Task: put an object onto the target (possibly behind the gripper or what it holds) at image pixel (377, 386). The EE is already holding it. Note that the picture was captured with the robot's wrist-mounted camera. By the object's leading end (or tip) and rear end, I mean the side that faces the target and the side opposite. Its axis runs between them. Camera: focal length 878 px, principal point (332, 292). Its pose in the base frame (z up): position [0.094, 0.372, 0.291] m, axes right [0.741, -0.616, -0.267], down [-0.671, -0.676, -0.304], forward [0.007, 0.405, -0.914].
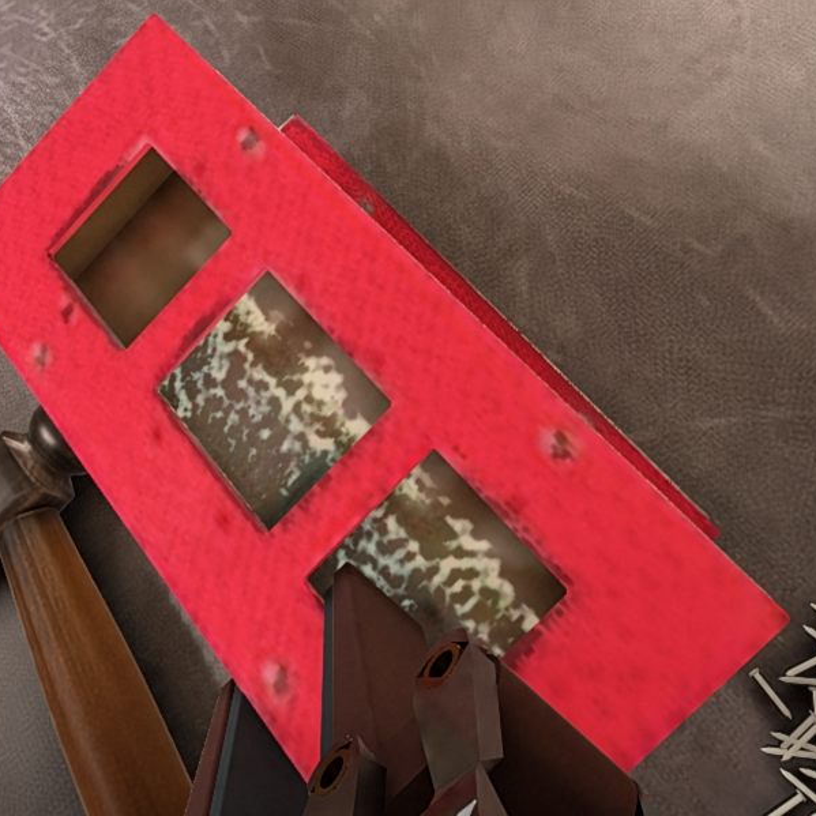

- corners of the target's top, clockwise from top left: (116, 276), (297, 112), (723, 533), (484, 751)
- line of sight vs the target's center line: 17°
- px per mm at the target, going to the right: 3.3
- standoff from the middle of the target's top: 0.0473 m
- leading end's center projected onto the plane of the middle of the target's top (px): (377, 443)
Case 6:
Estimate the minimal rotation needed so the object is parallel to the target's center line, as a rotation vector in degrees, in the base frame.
[1, 7, 0]
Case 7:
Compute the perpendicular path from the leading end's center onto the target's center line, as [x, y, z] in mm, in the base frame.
[11.0, 12.7, 0.0]
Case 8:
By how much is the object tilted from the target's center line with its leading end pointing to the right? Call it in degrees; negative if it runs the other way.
6
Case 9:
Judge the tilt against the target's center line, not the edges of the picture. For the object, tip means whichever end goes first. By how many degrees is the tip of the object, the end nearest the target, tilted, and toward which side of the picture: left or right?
6° to the right
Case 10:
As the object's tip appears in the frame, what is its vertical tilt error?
Tip tilted up
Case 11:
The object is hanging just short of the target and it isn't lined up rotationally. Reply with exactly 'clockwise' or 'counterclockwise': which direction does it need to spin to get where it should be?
clockwise
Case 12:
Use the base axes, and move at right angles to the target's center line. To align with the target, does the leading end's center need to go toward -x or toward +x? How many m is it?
0.0110 m +x
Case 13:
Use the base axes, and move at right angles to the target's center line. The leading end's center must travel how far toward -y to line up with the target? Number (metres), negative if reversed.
-0.0127
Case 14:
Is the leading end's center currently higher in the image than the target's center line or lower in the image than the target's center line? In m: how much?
0.0168 m lower
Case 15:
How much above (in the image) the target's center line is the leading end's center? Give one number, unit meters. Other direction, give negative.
-0.0168
